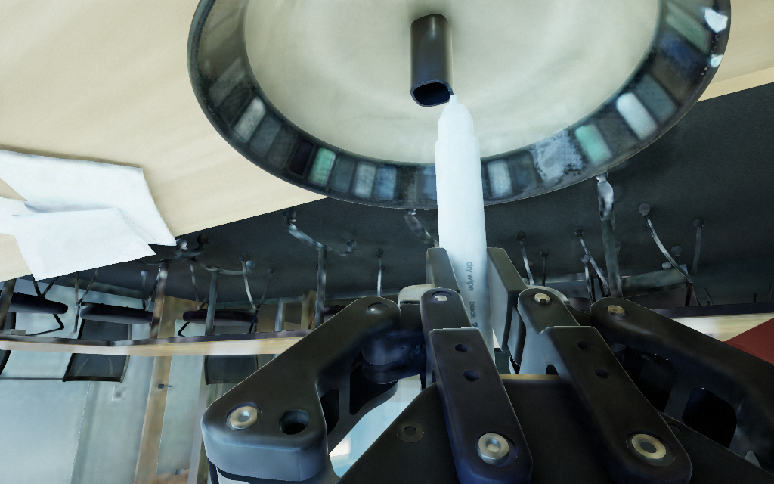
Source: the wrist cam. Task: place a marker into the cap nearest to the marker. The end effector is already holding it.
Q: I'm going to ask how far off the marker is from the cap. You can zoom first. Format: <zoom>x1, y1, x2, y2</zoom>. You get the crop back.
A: <zoom>360, 60, 510, 210</zoom>
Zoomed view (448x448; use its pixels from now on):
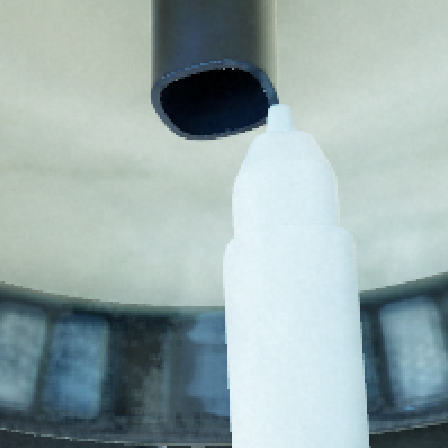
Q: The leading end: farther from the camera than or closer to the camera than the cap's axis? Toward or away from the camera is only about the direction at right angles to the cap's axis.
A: farther
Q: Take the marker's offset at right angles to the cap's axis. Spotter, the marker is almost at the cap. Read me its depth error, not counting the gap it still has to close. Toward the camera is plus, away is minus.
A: -2 mm
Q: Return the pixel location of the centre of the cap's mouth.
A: [215, 102]
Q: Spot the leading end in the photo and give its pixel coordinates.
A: [278, 107]
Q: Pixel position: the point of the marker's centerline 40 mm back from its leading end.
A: [293, 353]
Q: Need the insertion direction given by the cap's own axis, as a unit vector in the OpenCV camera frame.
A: [0.01, -0.96, 0.30]
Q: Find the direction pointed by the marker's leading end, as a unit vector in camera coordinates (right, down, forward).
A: [0.00, -0.95, 0.32]
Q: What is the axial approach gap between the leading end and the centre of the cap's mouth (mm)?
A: 0 mm
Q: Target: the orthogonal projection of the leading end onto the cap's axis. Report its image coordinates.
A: [215, 104]
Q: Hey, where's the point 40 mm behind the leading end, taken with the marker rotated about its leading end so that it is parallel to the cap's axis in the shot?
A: [289, 356]
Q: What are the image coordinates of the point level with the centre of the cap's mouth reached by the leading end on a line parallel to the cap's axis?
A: [278, 105]
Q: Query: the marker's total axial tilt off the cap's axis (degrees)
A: 1.4 deg
